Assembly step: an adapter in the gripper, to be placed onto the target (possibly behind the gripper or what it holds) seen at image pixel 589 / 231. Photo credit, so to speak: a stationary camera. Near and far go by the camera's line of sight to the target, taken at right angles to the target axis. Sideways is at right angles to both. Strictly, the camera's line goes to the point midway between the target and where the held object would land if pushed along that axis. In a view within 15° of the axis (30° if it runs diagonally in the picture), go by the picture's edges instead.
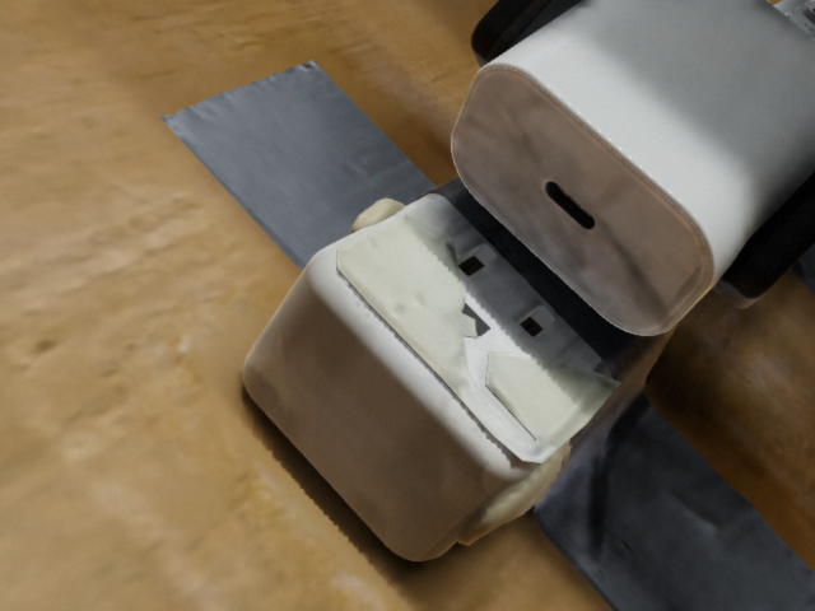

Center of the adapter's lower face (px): [619, 189]
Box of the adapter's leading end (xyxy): [455, 63, 771, 338]
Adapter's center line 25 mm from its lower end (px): [690, 83]
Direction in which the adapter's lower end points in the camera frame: [-0.21, 0.49, 0.85]
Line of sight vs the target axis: 60.3°
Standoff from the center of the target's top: 11 mm
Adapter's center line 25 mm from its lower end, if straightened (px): [726, 69]
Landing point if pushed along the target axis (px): [577, 236]
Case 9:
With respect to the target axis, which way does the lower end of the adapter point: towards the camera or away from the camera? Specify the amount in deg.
Away, 20.2°
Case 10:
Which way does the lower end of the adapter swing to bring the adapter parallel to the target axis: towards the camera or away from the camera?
Towards
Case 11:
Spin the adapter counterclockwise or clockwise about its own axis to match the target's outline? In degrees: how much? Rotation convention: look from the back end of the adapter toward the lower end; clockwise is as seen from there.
Counterclockwise, 0.5°
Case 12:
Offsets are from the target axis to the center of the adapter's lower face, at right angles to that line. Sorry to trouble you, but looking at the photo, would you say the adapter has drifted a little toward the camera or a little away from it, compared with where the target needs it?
toward
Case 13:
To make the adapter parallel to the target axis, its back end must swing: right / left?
Right
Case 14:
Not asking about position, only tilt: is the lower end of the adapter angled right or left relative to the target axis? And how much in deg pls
Right, 5.6°
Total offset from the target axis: 4 mm
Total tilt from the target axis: 20.9°
